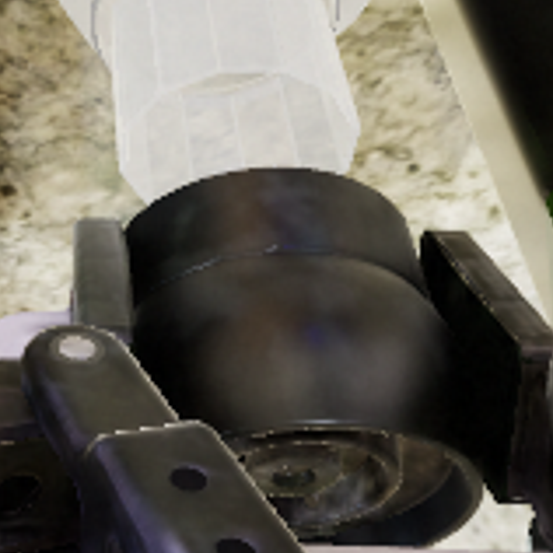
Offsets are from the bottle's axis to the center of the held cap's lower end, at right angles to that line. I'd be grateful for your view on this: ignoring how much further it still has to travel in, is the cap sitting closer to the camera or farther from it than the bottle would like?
farther
